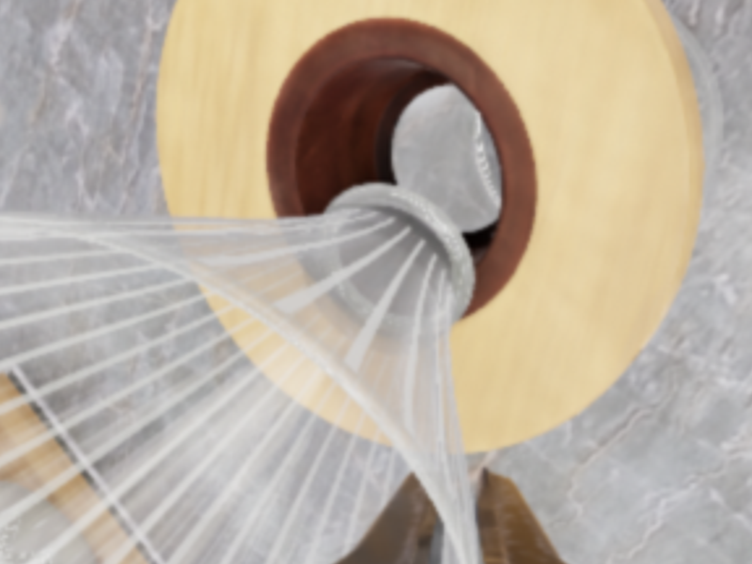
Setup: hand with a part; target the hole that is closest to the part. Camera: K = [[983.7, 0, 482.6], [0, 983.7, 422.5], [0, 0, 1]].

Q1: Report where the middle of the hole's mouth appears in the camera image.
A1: (393, 182)
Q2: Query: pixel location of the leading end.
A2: (397, 260)
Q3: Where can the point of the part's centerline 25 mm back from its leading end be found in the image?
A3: (339, 327)
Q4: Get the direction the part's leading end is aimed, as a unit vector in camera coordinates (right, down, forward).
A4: [0.35, -0.60, 0.72]
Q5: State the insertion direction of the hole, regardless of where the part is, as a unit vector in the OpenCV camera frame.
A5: [0.40, -0.37, 0.84]
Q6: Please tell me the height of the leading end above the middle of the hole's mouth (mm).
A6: 8 mm
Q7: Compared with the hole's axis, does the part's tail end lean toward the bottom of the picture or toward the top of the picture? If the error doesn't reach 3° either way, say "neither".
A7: down
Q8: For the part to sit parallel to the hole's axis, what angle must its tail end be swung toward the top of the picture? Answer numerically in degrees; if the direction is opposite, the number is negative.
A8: 14
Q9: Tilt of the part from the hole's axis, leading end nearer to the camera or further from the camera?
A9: nearer
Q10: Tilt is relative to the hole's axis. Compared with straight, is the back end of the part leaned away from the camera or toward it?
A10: Away from the camera
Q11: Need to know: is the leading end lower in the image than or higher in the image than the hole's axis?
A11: lower
